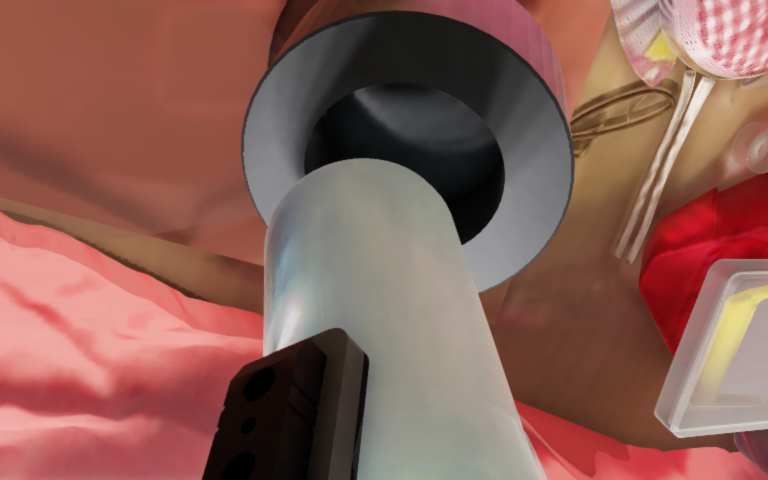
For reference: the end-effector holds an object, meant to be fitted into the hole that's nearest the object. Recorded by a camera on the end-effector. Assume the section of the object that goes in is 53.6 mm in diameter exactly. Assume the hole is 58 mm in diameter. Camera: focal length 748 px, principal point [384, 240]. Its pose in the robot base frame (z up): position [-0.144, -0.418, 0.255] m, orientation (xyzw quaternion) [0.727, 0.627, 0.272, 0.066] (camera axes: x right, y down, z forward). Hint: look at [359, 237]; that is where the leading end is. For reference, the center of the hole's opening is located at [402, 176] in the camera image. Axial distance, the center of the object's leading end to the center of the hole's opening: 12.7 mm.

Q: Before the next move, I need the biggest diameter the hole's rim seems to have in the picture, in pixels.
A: 202 px
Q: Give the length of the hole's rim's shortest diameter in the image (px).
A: 173 px
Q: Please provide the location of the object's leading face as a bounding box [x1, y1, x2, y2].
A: [268, 156, 448, 309]
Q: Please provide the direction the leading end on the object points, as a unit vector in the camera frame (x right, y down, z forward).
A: [-0.11, -0.53, 0.84]
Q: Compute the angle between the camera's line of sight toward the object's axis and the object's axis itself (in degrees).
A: 32°
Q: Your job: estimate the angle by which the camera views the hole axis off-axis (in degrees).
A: 31°
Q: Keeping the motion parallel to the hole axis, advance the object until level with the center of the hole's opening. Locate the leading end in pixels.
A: [366, 213]
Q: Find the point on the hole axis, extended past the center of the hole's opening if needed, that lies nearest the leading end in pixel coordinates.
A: [397, 200]
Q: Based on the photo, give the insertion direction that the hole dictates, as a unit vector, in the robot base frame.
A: [-0.11, 0.45, -0.89]
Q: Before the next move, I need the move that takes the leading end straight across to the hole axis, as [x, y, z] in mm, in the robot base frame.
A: [-12.6, 9.9, 6.6]
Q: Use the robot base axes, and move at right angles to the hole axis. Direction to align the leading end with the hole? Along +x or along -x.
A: -x
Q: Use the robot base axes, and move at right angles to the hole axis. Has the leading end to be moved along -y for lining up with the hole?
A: no
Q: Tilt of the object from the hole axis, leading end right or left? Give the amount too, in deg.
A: left, 13°
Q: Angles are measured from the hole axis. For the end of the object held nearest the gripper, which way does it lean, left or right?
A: right
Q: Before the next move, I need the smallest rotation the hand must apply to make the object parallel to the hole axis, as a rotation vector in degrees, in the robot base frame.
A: [15, 3, 0]
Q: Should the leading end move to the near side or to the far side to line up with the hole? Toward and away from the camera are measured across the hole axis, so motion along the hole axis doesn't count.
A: near side
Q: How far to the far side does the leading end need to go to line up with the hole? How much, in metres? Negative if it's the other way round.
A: -0.016
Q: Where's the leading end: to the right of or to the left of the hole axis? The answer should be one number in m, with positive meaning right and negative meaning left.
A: -0.008
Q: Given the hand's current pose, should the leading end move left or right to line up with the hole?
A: right
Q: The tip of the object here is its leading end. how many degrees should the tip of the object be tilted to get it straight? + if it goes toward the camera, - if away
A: +7°
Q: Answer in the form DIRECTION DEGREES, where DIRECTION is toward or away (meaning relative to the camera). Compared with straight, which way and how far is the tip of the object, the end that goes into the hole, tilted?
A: away 7
